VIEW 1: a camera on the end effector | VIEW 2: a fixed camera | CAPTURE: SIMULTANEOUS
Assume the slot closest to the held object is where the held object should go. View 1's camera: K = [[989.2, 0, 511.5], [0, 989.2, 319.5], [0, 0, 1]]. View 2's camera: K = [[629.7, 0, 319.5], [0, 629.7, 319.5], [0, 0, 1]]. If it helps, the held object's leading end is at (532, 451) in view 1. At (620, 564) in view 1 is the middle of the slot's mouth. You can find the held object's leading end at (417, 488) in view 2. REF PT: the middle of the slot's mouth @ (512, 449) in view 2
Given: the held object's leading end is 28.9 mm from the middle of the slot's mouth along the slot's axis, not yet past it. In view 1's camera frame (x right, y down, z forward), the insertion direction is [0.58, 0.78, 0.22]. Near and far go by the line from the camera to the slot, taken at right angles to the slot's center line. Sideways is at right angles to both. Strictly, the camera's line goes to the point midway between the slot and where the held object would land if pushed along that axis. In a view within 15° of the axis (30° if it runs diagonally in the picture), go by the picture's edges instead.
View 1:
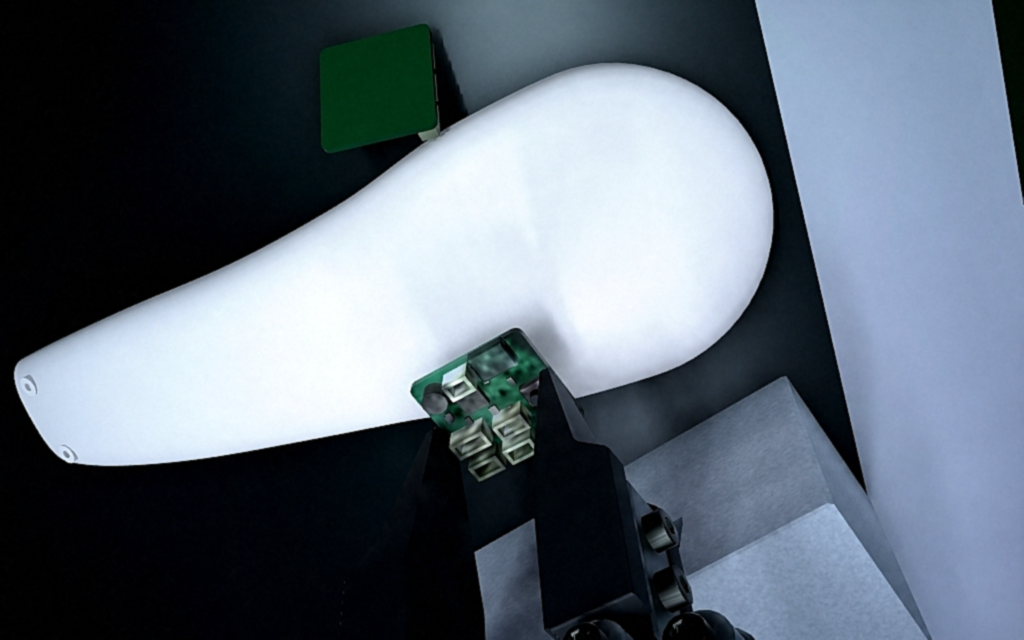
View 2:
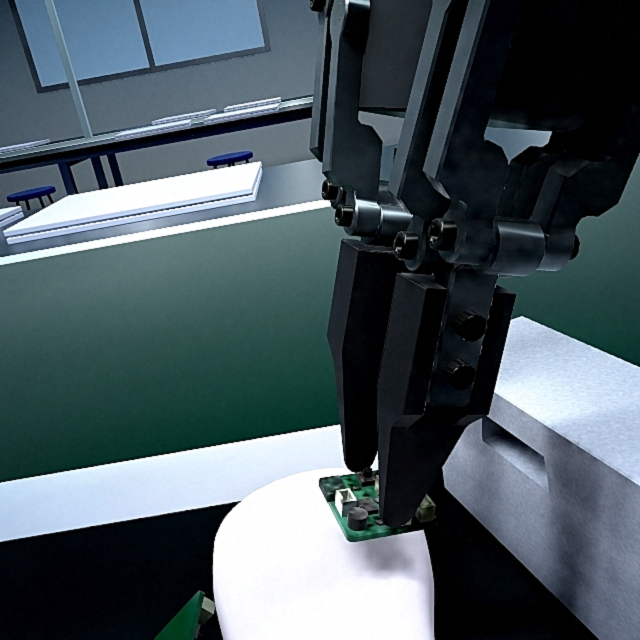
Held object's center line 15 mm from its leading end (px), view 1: (486, 395)
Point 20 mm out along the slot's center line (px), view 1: (560, 486)
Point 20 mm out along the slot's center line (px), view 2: (447, 474)
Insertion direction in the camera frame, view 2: [0.92, -0.28, 0.27]
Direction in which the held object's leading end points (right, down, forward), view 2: [0.95, -0.06, 0.30]
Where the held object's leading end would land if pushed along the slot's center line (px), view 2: (512, 450)
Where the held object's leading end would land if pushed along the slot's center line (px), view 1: (619, 564)
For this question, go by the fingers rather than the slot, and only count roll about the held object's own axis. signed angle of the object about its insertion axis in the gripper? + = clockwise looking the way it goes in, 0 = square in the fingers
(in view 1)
+2°
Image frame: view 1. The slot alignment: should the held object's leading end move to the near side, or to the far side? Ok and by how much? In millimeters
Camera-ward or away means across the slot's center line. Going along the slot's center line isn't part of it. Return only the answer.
0 mm
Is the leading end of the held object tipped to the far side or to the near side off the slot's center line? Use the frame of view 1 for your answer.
Far side
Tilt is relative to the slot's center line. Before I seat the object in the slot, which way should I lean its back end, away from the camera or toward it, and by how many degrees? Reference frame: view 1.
Away from the camera, by 12 degrees.
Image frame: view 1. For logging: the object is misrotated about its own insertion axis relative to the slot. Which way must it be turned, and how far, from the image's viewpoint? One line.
counterclockwise 3 degrees
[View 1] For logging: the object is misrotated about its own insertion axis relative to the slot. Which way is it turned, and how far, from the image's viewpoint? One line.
clockwise 3 degrees
